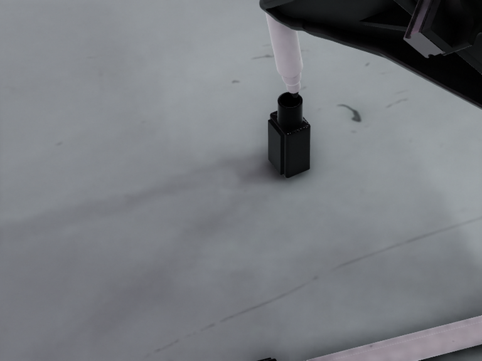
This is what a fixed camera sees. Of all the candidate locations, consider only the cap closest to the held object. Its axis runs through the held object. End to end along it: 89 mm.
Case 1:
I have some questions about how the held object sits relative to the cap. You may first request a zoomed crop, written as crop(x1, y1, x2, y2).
crop(220, 30, 340, 150)
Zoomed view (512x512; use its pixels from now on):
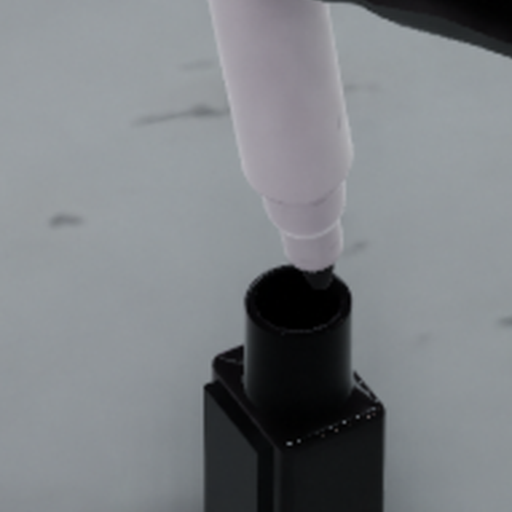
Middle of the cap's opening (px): [298, 299]
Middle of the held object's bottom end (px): [320, 282]
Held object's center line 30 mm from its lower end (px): [281, 73]
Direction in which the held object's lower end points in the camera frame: [0.14, 0.50, 0.86]
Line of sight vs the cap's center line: 46.4°
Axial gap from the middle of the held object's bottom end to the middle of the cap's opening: 3 mm
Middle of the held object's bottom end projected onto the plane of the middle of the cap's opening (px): [320, 311]
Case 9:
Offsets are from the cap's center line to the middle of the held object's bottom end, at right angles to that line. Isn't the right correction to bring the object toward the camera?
No
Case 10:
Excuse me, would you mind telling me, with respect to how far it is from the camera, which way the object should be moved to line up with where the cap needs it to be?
Farther from the camera
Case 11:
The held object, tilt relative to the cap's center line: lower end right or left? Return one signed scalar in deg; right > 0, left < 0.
6.1
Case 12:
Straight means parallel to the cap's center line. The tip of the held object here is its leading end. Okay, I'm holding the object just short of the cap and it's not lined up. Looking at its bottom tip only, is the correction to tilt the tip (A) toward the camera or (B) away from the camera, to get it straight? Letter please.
A
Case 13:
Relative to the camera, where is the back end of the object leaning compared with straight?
Toward the camera
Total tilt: 14.1°
